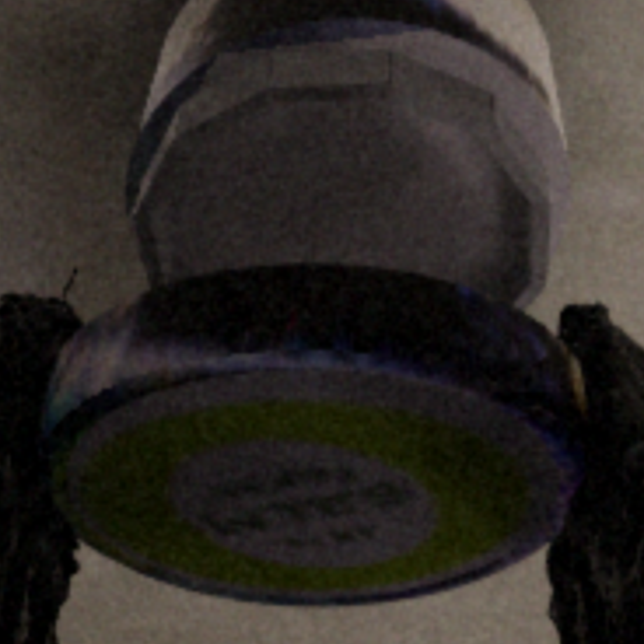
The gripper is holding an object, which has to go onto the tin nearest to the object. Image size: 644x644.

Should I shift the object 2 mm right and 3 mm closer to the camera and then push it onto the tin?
No. Tilt the object's back end 9° closer to the camera, pivoting on its leading end. Then make that move, and guide it straight on.

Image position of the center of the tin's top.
[342, 253]

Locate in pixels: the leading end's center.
[311, 427]

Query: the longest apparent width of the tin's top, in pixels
415 px

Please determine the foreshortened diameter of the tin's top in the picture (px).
304 px

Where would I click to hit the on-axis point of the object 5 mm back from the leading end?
[309, 484]

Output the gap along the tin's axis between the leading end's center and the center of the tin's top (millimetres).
17 mm

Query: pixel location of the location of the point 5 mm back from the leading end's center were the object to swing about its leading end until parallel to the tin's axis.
[307, 479]

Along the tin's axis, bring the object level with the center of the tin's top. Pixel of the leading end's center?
[322, 274]
